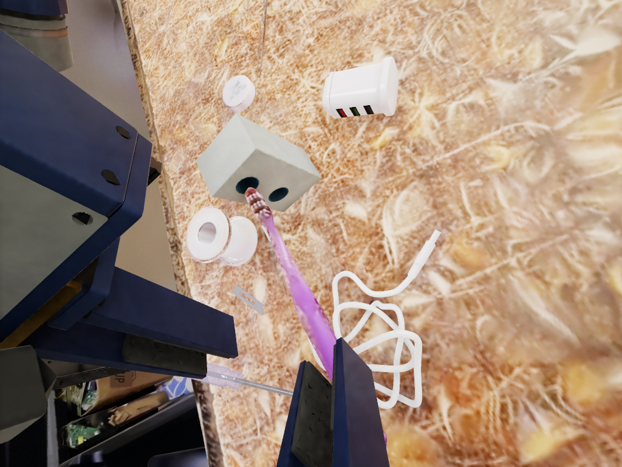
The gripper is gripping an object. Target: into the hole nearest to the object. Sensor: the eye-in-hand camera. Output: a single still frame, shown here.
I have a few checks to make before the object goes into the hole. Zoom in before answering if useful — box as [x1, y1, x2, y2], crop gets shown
[210, 180, 310, 280]
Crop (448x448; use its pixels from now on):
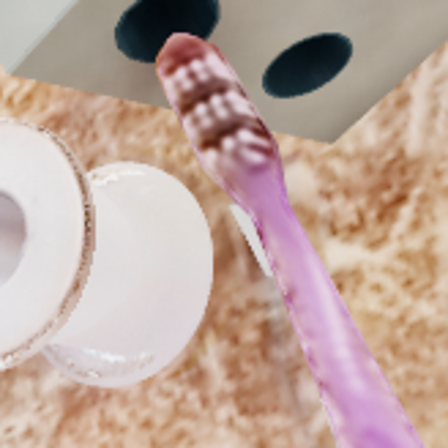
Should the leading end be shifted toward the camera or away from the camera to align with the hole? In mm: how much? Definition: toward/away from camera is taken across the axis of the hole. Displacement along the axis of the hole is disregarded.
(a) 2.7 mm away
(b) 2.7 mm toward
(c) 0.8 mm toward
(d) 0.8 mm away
b
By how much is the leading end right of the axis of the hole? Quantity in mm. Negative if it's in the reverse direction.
0.6
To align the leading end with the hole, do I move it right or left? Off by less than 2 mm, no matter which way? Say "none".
none
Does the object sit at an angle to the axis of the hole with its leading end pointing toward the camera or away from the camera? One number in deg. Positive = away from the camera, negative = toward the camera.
7
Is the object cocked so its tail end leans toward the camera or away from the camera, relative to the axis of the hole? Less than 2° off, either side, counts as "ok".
Toward
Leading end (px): [181, 46]
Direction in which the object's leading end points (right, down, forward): [-0.44, -0.77, 0.47]
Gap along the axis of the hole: 3.1 mm
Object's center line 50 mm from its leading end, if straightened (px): [304, 283]
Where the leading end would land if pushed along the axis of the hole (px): [174, 32]
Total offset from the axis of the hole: 2.8 mm
